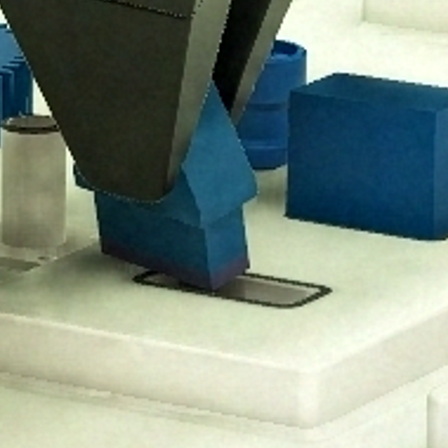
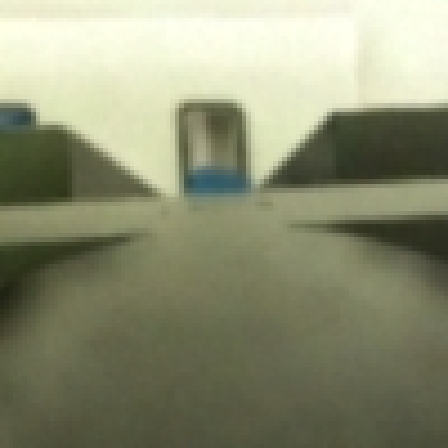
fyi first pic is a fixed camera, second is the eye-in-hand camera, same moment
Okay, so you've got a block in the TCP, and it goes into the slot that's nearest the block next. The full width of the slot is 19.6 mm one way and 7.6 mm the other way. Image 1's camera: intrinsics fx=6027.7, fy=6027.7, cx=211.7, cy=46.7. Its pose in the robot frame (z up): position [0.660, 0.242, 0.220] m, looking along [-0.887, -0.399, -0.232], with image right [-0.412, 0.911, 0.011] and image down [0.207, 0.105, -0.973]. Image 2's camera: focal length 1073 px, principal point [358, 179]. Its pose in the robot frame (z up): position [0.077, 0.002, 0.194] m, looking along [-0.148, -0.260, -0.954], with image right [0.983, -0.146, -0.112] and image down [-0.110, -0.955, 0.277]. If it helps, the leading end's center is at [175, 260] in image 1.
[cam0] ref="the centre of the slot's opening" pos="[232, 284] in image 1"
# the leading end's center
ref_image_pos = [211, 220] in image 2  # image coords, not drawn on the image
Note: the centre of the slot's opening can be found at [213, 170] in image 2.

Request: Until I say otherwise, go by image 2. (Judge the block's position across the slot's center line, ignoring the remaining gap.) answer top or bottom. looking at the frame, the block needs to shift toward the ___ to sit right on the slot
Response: top

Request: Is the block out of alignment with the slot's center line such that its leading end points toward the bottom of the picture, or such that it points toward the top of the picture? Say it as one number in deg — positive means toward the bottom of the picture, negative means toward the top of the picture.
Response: +1

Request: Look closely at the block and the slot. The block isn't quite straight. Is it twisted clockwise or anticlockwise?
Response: clockwise

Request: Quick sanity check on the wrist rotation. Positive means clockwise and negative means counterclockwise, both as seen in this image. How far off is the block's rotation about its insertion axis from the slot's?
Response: 12°

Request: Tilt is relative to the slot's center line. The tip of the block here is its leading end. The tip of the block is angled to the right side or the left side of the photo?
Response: It is angled to the left side.

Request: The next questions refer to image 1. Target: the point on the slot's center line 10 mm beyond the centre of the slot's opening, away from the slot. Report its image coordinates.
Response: [233, 203]

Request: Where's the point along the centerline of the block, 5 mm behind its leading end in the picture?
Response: [170, 223]

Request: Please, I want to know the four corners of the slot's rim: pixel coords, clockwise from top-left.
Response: [145, 279], [179, 265], [318, 289], [286, 304]

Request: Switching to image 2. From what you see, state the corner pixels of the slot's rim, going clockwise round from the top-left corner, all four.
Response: [187, 113], [232, 113], [239, 226], [195, 225]

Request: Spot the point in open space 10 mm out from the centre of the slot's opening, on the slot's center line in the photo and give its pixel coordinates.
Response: [198, 187]

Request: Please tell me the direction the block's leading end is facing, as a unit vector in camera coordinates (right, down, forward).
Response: [-0.14, -0.26, 0.95]

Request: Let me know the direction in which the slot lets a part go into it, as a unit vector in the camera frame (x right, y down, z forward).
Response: [0.11, -0.28, 0.95]

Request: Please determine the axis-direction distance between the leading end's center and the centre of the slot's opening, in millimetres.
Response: 1.6

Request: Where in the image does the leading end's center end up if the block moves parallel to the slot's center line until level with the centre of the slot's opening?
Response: [214, 217]

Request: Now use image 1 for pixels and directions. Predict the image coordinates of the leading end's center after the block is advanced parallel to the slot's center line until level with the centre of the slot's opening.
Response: [175, 273]
